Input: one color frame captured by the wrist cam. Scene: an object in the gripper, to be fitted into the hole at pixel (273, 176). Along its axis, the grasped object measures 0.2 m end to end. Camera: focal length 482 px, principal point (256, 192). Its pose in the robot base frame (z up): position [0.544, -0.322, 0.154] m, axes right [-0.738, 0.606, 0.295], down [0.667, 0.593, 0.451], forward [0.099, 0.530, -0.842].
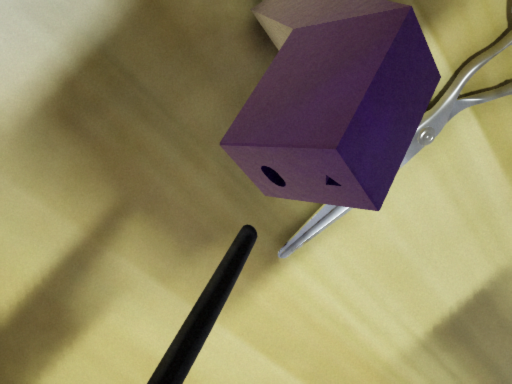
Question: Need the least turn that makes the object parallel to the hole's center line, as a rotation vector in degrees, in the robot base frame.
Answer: [0, 0, 0]

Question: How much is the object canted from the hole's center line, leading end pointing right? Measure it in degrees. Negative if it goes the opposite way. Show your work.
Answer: Leading end at (252, 227)
20 mm back along its center line: (201, 318)
If it were straight, that would be at (200, 318)
The difference has a component of 0.7 px right
At about 5.49 px/mm, that's 0.7 / 5.49 = 0.1 mm
Its tail end leans asin(0.1 / 20) = 0° that way
Answer: 0

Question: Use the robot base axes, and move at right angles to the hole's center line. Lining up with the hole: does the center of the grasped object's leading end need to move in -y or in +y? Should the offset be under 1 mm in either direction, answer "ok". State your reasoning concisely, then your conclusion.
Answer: Move right ≈ -1.5 mm, along [-0.31, 0.81, 0.50]
Move away from the camera ≈ 6.4 mm, along [0.43, 0.59, -0.69]
y: -1.5 × 0.81 + 6.4 × 0.59 = 2.6 mm
Answer: +y

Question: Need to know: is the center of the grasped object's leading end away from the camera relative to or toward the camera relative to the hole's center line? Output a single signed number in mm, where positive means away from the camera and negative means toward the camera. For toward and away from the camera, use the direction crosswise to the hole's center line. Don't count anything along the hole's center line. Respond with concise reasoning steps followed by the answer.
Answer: Leading end at (252, 227), hole at (273, 176)
Gap along the axis ≈ 14.6 mm
Pushed straight in, it lands at (285, 169)
Its miss has a component of 12.4 px toward the camera
Scale that way ≈ 1.95 px/mm
Offset = 12.4 / 1.95 = 6.4 mm
Answer: -6.4

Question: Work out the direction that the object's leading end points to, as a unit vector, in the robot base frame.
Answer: [-0.85, -0.01, -0.53]

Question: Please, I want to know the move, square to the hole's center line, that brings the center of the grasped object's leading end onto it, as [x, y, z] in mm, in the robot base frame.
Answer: [3.2, 2.5, -5.1]
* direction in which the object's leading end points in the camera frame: [0.47, -0.81, 0.36]
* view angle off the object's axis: 73°
